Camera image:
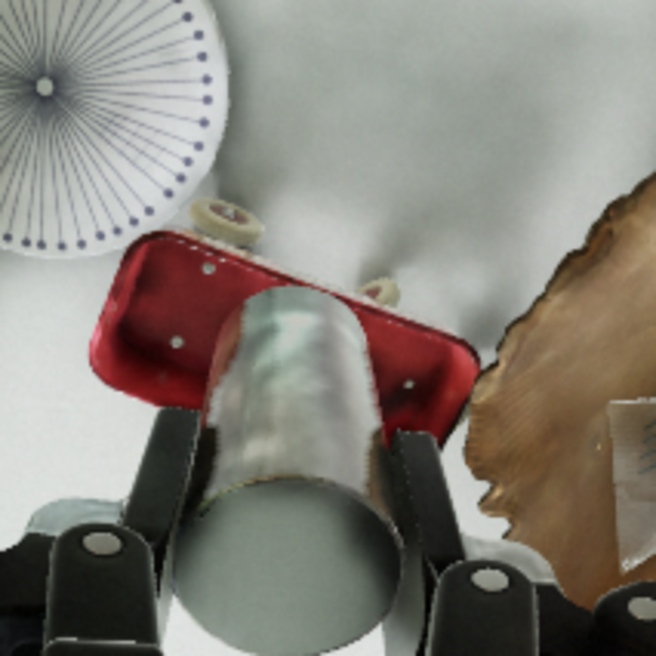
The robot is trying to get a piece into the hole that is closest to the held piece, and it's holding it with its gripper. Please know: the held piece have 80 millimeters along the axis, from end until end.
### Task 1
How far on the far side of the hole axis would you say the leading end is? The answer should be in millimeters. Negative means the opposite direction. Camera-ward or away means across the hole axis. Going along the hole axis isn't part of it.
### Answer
-22.0

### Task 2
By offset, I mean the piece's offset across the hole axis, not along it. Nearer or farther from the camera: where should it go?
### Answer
farther

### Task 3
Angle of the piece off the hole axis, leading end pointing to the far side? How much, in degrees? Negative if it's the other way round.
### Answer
3

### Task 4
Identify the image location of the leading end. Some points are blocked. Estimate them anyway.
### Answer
(291, 355)

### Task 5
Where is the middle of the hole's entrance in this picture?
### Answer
(284, 369)

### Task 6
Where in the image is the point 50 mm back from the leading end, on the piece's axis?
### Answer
(289, 469)

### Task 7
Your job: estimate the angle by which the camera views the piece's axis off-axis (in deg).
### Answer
23°

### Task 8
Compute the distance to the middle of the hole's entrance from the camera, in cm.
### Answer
24.8 cm

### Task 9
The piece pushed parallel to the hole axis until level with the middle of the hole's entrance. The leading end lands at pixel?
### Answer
(292, 291)

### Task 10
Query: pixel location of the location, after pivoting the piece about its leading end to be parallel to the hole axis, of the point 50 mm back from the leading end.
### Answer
(288, 482)
